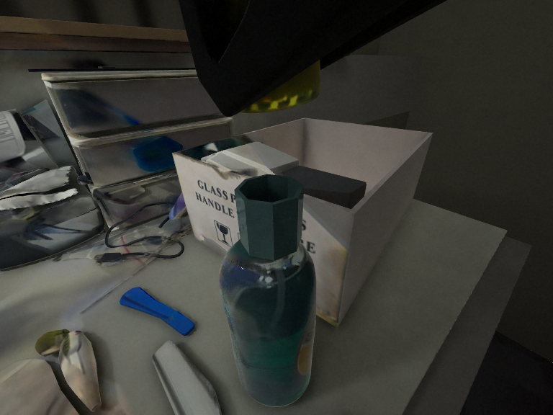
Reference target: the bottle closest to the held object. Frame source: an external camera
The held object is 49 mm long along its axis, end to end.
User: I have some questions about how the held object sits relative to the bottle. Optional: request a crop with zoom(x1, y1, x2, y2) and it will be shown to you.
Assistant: zoom(170, 80, 360, 270)
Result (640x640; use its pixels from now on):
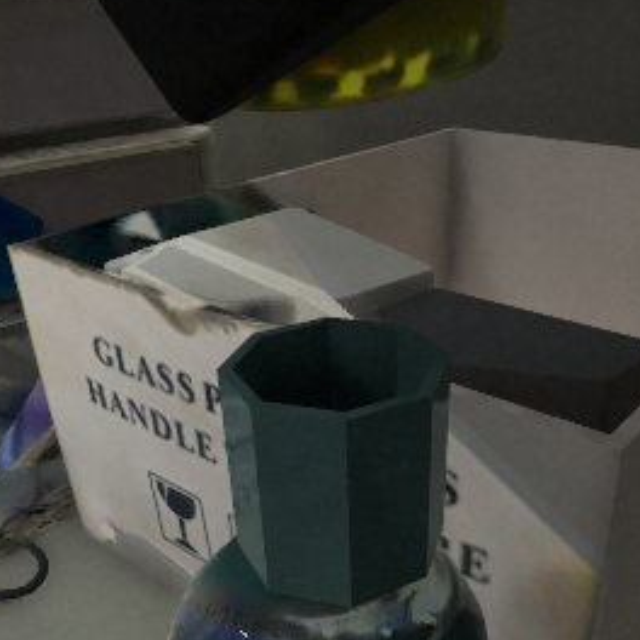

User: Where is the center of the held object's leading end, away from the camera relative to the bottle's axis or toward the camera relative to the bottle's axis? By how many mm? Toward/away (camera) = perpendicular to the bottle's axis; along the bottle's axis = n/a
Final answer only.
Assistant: away, 7 mm

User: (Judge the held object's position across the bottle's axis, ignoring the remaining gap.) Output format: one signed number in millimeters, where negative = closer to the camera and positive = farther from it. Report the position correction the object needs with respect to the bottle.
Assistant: -7

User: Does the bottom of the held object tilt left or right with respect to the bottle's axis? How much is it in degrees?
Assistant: right, 7°

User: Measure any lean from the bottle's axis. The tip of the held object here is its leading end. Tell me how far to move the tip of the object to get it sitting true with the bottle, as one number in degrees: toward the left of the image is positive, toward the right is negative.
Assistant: 7°

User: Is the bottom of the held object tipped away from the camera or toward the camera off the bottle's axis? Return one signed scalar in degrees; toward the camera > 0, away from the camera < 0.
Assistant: -5

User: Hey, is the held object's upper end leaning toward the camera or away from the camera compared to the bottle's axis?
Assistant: toward

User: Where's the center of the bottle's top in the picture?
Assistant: [336, 361]

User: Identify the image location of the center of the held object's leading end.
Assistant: [348, 69]

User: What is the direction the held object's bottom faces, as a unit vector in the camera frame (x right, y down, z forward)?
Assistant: [0.13, 0.81, 0.58]

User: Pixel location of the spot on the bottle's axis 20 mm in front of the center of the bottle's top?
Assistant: [328, 157]

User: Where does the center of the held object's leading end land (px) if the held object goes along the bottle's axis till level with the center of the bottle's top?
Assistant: [354, 333]

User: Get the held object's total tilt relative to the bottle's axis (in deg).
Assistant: 8°

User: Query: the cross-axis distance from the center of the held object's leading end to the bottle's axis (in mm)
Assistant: 7 mm
